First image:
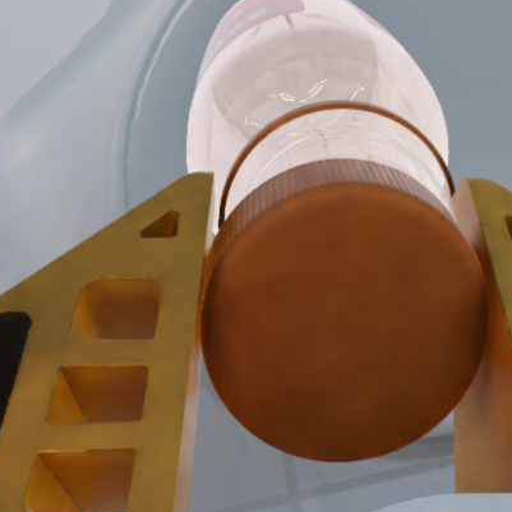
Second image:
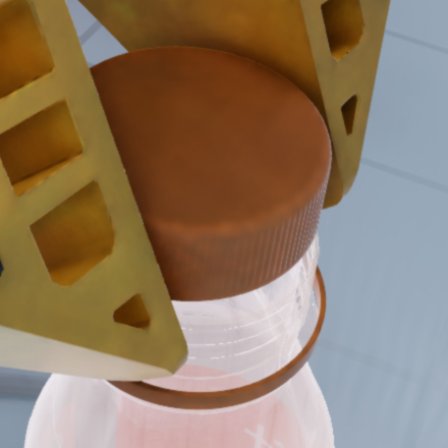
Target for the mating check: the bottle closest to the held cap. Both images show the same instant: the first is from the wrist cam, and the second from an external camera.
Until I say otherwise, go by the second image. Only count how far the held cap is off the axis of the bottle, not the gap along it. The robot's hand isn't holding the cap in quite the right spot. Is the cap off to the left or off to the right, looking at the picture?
It's off to the left.

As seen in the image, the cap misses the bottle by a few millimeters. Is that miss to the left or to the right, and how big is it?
To the left, 3 mm

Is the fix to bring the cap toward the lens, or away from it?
Toward the lens, 4 mm.

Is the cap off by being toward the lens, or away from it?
Away from the lens, 4 mm.
